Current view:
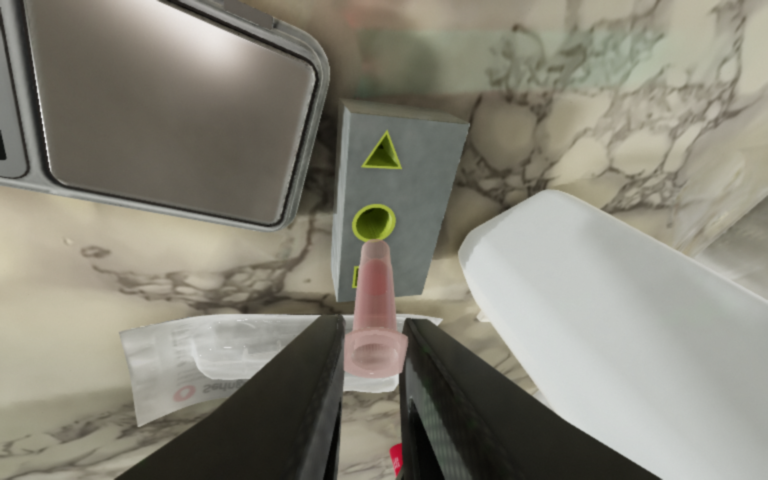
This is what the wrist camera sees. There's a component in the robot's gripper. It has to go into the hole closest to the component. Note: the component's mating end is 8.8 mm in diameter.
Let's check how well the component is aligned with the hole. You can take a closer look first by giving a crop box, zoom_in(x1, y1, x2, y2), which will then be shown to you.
zoom_in(230, 140, 480, 390)
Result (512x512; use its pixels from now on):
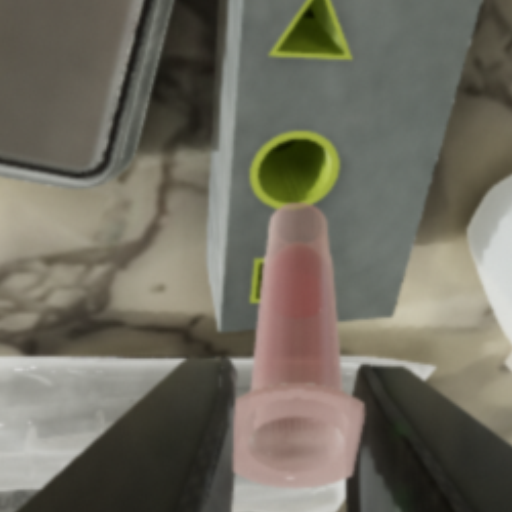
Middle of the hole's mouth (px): (295, 172)
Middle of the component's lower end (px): (298, 225)
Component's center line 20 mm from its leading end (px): (297, 339)
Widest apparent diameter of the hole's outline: 75 px
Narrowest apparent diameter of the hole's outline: 62 px
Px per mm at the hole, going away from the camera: 5.0
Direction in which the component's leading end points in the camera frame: [-0.02, -0.58, 0.81]
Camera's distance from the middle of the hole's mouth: 9.9 cm
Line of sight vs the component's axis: 38 degrees
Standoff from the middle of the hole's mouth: 19.9 mm
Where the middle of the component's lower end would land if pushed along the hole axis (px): (269, 154)
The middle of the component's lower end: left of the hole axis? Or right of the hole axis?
Left
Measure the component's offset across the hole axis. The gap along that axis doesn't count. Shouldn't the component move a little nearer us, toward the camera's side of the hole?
No
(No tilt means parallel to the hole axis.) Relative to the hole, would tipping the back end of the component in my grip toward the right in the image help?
Yes
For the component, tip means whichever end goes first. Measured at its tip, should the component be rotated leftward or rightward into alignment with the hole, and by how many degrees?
Leftward, 13°
